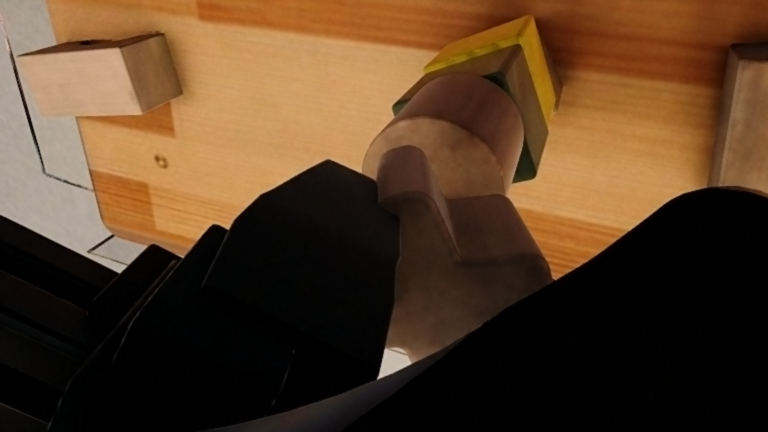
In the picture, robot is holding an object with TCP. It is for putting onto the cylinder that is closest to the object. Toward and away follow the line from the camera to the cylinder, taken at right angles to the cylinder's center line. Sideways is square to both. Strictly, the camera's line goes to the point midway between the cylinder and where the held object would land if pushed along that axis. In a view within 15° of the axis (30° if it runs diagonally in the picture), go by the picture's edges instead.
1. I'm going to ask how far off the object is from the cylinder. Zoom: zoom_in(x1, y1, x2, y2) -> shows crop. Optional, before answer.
zoom_in(290, 20, 660, 390)
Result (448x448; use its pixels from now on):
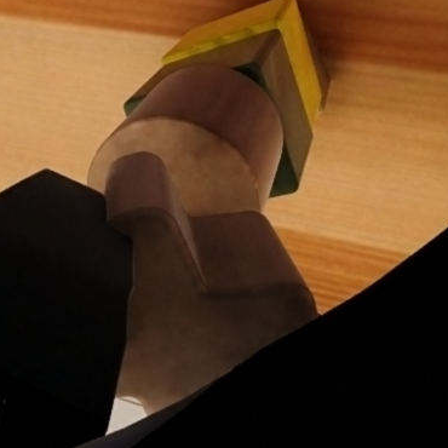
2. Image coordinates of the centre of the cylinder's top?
[169, 204]
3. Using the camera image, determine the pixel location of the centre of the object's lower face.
[160, 260]
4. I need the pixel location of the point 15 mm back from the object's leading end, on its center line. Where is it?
[166, 309]
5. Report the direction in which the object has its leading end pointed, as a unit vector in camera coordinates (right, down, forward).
[0.02, -0.36, 0.93]
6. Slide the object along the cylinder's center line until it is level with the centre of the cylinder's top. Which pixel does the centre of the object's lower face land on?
[184, 216]
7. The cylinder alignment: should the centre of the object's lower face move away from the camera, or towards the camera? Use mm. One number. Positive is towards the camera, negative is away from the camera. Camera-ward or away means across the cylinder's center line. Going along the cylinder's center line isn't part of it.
+0.6
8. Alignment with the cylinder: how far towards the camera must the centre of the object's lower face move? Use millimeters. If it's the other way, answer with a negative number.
+0.6
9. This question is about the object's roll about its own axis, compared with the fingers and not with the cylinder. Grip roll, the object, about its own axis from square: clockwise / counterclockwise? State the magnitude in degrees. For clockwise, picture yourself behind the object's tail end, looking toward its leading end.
1 deg counterclockwise
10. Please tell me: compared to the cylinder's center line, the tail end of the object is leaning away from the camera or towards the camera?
Towards
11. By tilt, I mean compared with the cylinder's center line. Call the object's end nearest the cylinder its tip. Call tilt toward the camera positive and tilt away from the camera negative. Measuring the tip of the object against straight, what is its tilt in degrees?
-17°
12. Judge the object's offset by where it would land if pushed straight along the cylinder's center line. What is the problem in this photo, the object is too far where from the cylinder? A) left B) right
B
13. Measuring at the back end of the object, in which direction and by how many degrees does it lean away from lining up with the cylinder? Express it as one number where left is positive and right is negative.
-13°
